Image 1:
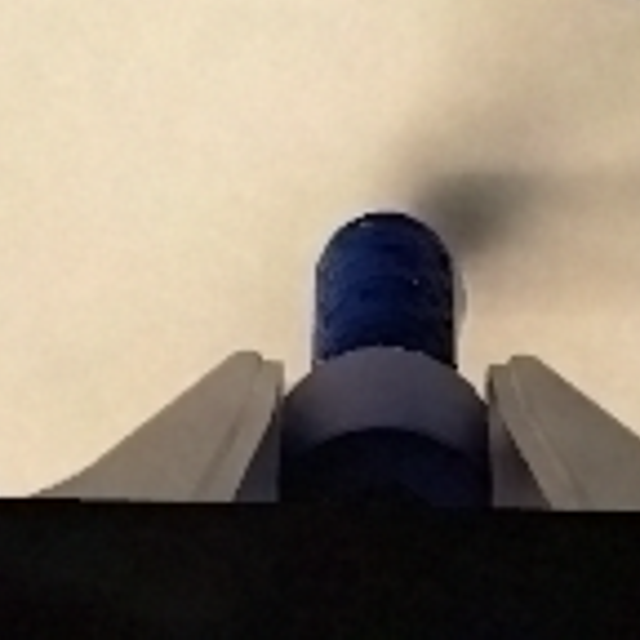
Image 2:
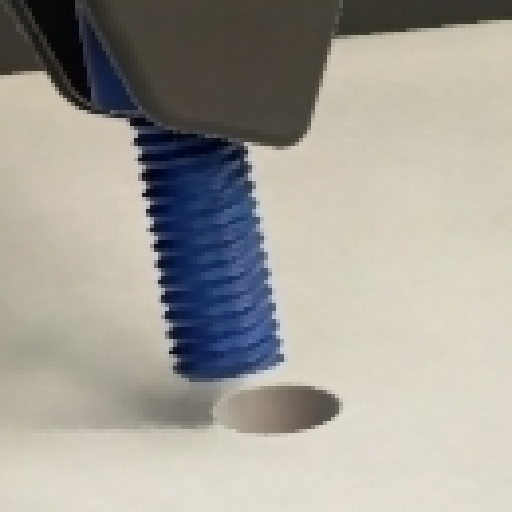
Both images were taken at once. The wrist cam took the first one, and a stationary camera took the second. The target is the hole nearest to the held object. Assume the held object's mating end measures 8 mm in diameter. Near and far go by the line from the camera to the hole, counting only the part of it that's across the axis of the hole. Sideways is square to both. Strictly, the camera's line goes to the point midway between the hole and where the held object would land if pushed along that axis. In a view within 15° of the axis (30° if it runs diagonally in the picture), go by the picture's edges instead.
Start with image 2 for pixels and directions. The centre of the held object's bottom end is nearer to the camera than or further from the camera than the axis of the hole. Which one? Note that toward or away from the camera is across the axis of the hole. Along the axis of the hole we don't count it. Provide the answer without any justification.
nearer

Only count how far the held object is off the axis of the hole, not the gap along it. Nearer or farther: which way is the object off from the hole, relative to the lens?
Nearer

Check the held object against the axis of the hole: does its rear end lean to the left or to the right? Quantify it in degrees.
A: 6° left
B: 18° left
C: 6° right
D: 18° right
A

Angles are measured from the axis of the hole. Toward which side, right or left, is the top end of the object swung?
left

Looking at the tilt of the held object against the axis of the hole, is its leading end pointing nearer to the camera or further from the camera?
nearer

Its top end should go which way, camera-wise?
Toward the camera.

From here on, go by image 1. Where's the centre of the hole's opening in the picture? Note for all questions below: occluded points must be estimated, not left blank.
[391, 296]

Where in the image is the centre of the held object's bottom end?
[384, 274]

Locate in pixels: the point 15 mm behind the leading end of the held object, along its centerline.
[384, 411]

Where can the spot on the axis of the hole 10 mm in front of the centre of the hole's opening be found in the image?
[356, 383]

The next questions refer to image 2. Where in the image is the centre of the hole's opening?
[276, 408]

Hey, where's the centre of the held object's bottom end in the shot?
[229, 367]

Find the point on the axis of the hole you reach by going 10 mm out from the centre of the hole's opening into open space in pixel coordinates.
[267, 278]

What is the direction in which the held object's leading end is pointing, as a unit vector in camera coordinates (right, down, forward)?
[0.16, 0.95, 0.26]

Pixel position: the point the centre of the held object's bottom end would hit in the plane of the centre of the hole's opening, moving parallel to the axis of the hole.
[232, 417]

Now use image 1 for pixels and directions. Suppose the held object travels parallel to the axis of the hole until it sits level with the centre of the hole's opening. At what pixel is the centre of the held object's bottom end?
[397, 243]
